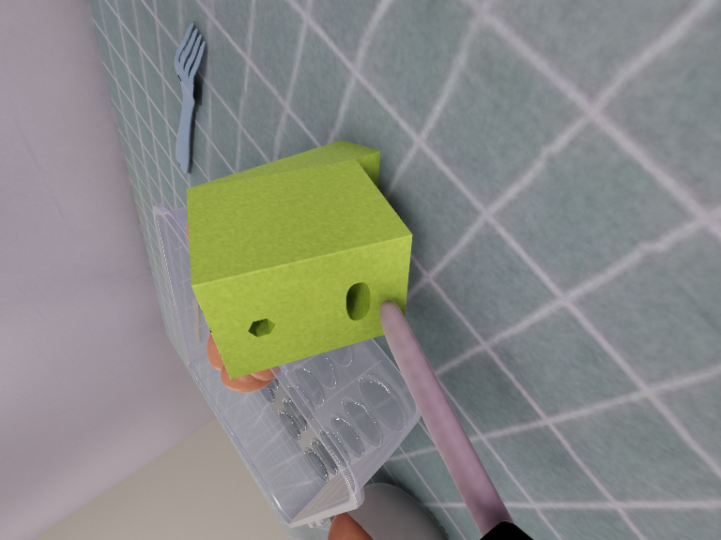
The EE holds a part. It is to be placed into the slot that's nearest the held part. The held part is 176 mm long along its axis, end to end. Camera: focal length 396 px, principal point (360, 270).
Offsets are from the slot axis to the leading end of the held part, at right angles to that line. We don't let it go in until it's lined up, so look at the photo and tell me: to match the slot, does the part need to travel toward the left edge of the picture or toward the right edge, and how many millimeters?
Toward the left edge, 7.4 mm
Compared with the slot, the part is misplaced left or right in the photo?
Right
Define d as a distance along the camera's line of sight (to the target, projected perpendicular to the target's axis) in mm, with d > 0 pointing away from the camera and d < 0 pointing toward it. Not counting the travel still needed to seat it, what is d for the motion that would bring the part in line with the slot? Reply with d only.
-6.1
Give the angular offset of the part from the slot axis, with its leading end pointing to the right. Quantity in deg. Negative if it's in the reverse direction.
1.4
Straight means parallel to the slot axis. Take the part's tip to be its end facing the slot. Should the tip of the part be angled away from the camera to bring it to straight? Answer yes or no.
no
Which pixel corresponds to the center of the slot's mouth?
(358, 302)
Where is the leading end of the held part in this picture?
(384, 306)
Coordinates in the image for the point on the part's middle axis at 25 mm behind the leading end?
(412, 360)
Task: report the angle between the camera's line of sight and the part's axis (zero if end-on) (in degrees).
47.8
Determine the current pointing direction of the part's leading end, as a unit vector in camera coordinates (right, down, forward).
[-0.29, -0.60, 0.75]
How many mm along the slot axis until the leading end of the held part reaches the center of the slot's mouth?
2.0 mm
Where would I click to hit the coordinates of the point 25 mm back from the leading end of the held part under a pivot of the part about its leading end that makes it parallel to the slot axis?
(415, 362)
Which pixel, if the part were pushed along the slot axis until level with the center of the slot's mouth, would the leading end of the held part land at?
(382, 302)
